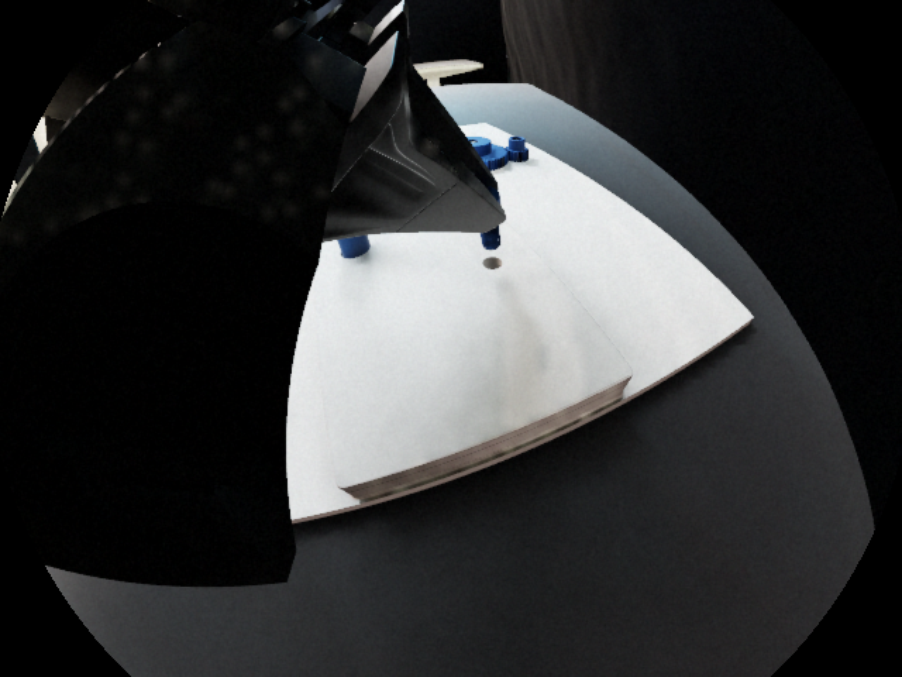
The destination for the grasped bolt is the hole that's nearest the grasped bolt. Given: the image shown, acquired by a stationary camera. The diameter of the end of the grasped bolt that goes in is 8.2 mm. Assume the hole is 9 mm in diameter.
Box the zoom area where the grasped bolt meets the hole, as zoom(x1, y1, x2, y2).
zoom(400, 150, 550, 300)
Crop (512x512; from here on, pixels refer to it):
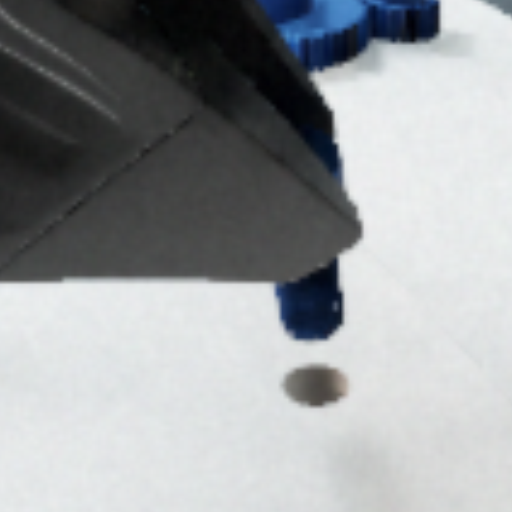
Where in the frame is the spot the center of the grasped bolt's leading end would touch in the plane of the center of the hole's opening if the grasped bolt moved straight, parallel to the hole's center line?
[313, 385]
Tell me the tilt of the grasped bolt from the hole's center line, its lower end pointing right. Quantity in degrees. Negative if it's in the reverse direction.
6
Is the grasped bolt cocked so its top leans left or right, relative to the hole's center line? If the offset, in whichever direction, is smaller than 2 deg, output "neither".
Left
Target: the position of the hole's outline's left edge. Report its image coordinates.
[282, 384]
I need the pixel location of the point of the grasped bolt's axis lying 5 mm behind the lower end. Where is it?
[308, 293]
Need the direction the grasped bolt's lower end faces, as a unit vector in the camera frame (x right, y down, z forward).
[0.22, 0.35, 0.91]
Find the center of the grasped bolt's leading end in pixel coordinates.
[313, 317]
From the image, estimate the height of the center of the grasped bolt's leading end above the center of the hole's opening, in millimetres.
11.0 mm
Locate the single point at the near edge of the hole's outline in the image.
[316, 405]
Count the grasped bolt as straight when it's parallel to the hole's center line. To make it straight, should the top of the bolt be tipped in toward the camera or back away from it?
It should be tipped 18 degrees back away from the camera.
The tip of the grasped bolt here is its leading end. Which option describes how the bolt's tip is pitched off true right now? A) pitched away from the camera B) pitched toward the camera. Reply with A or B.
A
